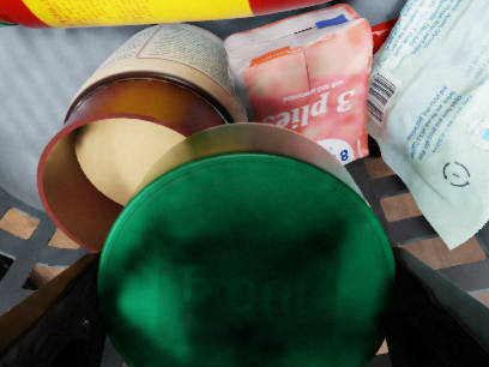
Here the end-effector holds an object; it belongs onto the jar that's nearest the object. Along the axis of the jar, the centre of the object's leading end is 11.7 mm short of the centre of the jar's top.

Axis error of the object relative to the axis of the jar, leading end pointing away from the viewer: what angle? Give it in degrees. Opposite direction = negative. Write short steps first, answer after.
Leading end at [247, 238]
20 mm back along its center line: [247, 284]
If it were straight, that would be at [245, 303]
The difference has a component of 16.0 px toward the viewer
At about 2.92 px/mm, that's 16.0 / 2.92 = 5.5 mm
Its back end leans asin(5.5 / 20) = 16° that way, so its leading end points away from the viewer
Final answer: 16
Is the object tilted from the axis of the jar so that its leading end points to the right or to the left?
right
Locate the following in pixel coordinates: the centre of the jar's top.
[135, 197]
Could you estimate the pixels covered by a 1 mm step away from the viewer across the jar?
2.5
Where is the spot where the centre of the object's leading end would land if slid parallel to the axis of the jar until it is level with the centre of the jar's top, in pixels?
[248, 209]
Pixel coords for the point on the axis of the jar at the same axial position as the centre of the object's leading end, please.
[123, 226]
